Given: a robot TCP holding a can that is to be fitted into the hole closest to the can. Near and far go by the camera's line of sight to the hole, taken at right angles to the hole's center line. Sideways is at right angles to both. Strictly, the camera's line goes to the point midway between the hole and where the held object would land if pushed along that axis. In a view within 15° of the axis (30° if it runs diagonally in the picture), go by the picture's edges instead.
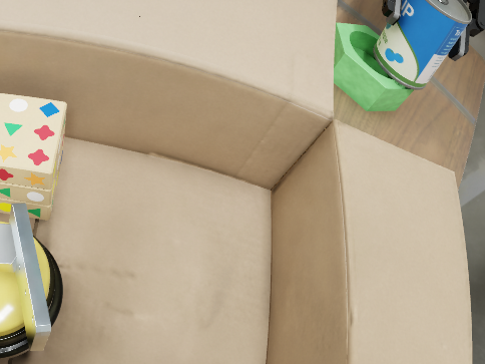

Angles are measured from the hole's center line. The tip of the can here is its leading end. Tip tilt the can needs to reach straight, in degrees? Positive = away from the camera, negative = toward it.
-4°

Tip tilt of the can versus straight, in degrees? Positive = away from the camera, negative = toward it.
+4°

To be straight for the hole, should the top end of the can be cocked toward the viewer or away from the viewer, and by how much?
Away from the viewer, 4°

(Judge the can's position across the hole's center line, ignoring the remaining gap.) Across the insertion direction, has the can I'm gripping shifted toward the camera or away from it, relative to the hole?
It has shifted away from the camera.

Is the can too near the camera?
No

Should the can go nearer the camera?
Yes

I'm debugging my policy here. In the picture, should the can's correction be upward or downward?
Upward

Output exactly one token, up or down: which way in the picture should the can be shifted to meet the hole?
up

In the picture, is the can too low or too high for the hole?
It's too low in the picture.

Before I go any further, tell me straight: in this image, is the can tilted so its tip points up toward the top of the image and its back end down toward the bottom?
No
